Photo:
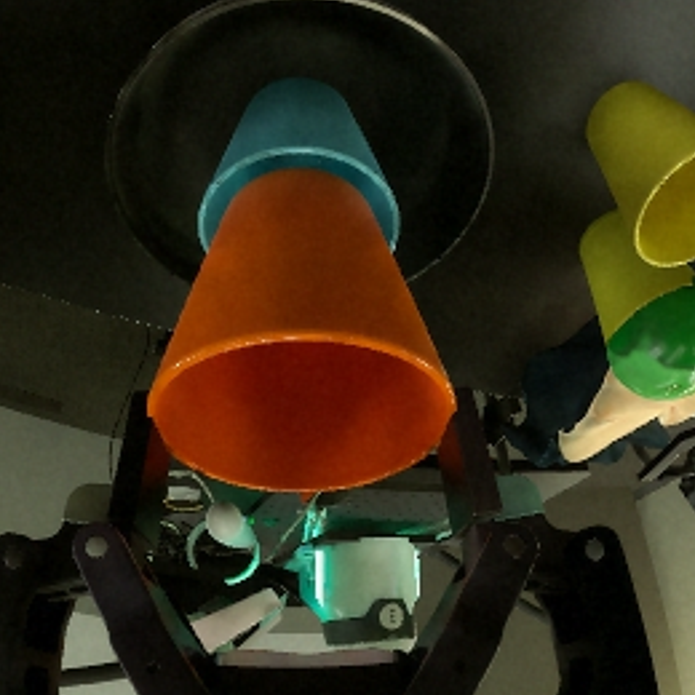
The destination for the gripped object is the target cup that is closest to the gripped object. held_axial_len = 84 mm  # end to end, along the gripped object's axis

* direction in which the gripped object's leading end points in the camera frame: [-0.04, -0.64, 0.77]
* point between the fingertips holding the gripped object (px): (301, 385)
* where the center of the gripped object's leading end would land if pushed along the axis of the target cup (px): (298, 218)
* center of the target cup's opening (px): (299, 233)
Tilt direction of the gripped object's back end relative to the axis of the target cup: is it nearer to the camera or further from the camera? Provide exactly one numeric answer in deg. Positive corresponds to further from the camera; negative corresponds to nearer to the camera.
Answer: -4.2
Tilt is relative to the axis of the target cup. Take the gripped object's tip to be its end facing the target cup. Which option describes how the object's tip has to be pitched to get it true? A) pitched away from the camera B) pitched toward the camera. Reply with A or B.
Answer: B
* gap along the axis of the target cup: 6.1 mm
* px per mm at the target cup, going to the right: 2.6
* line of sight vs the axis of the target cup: 42.2°
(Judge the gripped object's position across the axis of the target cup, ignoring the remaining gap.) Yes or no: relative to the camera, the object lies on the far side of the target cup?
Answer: No
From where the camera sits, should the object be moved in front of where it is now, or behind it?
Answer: behind
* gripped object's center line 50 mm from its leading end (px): (300, 333)
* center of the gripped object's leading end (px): (298, 229)
